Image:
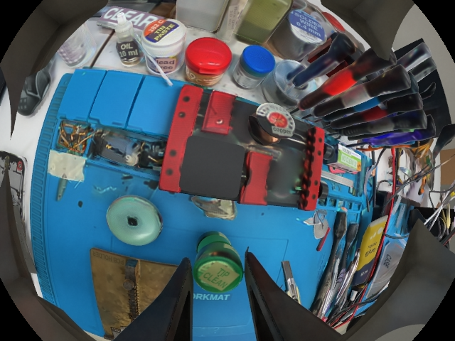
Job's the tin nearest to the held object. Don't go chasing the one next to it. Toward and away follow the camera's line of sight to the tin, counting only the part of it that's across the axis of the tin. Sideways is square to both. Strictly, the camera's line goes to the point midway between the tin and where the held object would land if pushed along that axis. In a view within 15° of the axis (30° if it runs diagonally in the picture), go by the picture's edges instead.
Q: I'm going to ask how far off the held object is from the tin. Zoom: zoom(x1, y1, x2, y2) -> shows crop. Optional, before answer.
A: zoom(150, 210, 250, 310)
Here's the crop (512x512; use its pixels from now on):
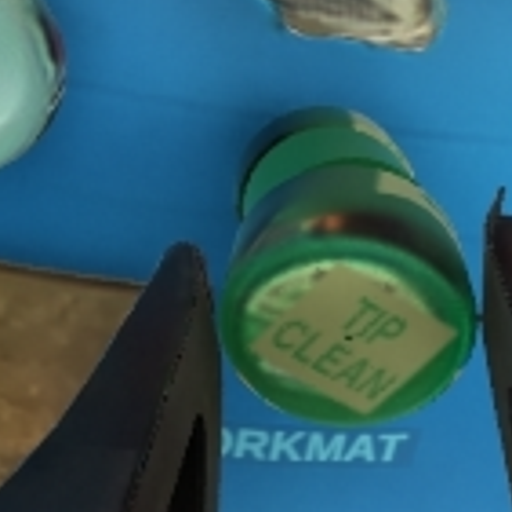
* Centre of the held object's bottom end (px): (346, 269)
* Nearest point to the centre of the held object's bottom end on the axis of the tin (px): (364, 275)
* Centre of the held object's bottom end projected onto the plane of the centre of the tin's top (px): (331, 236)
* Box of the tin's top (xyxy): [254, 157, 436, 320]
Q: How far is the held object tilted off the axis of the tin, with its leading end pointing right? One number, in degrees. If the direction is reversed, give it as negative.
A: 10.7
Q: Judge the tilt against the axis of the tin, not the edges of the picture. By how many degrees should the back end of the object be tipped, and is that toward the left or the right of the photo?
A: 10.7°, toward the right.
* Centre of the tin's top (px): (347, 242)
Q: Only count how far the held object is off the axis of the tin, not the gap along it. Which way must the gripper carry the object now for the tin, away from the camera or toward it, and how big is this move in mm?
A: Away from the camera, 1.9 mm.
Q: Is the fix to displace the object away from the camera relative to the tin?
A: Yes
